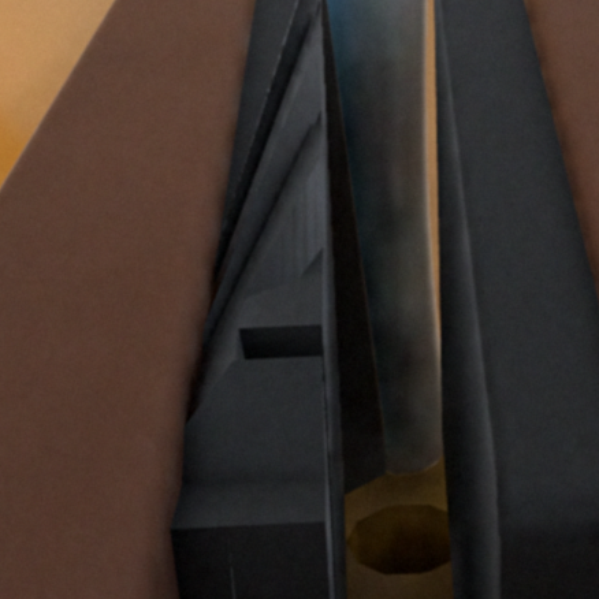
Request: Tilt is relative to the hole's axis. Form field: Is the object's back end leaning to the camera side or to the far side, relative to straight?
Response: The back end leans 4° to the camera side.

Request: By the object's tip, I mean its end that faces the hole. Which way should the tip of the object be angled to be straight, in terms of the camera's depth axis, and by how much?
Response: Toward the camera, 4°

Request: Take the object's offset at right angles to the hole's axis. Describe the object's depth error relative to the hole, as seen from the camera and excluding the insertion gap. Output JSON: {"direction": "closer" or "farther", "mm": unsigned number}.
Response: {"direction": "farther", "mm": 5.1}
